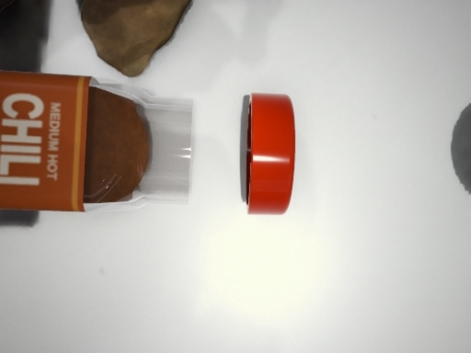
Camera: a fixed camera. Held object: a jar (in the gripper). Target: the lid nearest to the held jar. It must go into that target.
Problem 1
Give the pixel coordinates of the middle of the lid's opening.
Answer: (249, 153)
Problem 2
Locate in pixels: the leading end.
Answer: (191, 152)
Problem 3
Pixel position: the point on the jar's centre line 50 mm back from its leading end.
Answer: (46, 145)
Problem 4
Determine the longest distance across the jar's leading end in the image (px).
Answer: 106 px
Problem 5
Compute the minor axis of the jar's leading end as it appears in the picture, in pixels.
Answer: 2 px
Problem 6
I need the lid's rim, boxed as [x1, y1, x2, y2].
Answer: [247, 100, 251, 206]
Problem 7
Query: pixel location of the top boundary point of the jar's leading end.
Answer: (193, 98)
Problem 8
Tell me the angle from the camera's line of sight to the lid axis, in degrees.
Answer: 88.3°
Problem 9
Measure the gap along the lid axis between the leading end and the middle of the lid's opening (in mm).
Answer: 20.7 mm
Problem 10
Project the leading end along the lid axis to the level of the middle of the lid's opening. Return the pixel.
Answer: (249, 154)
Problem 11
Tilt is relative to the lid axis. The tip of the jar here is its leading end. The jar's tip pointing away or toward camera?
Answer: away
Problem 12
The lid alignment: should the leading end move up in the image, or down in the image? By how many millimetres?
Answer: Up, 0.1 mm
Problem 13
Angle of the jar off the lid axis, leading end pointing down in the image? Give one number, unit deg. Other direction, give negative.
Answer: 1.2
